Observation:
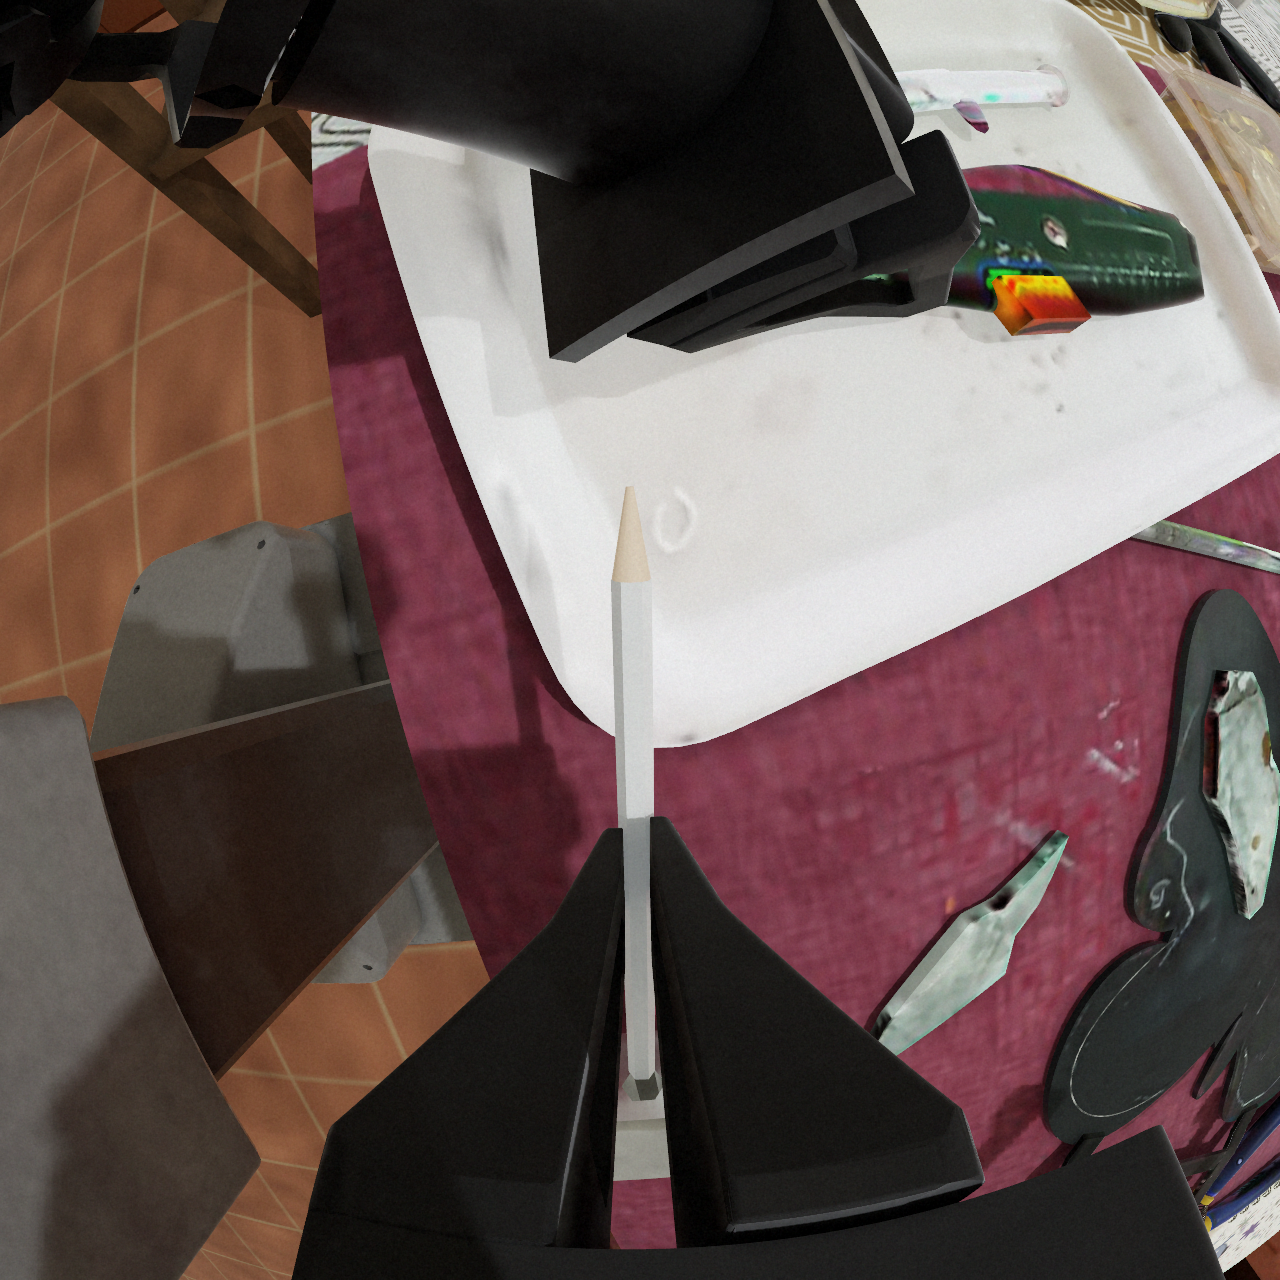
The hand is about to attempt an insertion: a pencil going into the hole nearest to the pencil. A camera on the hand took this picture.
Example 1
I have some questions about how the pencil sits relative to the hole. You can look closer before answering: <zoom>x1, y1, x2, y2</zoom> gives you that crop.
<zoom>560, 960, 720, 1120</zoom>
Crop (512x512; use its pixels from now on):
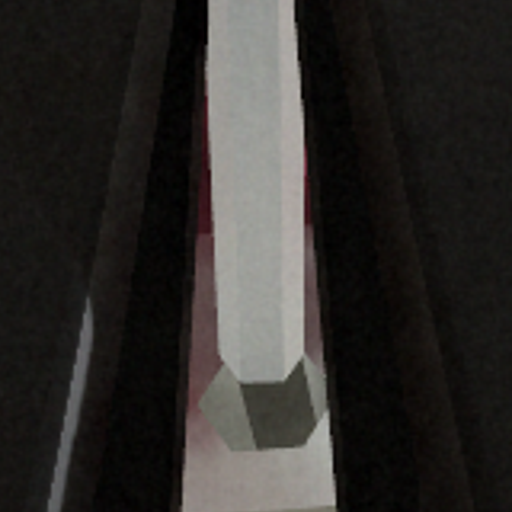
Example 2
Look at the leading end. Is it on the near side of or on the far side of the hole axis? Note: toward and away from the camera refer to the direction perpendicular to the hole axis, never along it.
Far side
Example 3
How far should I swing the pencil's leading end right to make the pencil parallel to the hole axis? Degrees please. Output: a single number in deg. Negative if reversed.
7
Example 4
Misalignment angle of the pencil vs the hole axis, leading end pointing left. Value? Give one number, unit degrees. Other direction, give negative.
7
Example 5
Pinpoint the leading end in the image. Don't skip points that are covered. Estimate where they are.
(261, 354)
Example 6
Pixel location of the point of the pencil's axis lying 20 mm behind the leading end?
(257, 189)
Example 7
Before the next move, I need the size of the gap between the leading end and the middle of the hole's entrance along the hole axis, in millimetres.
2
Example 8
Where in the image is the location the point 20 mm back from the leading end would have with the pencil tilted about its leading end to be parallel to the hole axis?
(223, 193)
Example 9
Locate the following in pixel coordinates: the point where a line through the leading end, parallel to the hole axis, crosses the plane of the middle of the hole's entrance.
(264, 366)
